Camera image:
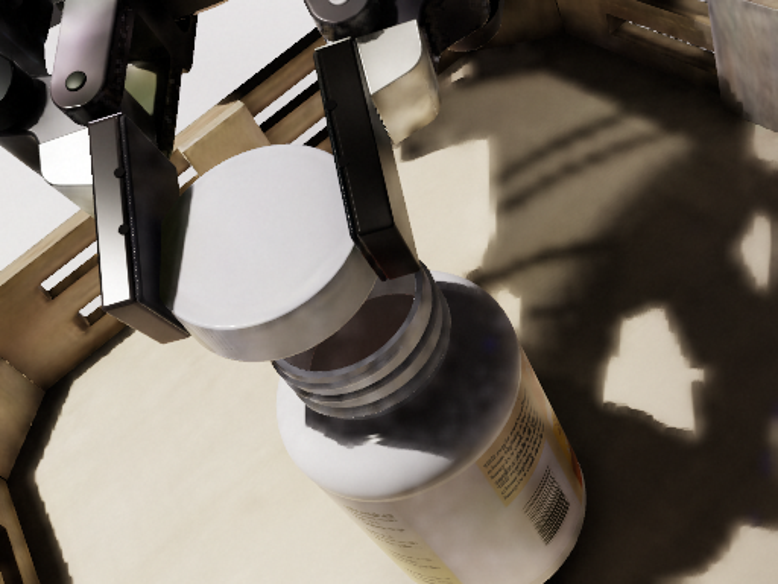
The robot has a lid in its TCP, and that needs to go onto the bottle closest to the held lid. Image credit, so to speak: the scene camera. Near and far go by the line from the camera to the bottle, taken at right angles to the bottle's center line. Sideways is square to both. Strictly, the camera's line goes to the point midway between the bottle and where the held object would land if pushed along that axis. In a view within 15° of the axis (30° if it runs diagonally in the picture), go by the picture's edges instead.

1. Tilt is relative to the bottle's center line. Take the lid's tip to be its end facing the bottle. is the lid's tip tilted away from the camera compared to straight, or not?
yes
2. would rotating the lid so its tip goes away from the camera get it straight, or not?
no
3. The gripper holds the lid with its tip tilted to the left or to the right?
The tip is tilted to the left.
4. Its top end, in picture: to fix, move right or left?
left
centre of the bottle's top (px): (341, 303)
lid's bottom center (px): (279, 266)
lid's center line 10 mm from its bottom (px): (257, 234)
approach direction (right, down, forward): [0.38, 0.60, 0.70]
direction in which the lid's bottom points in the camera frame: [0.28, 0.54, 0.80]
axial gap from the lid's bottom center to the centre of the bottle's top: 16.0 mm
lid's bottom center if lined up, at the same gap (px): (304, 252)
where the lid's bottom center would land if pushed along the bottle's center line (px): (317, 317)
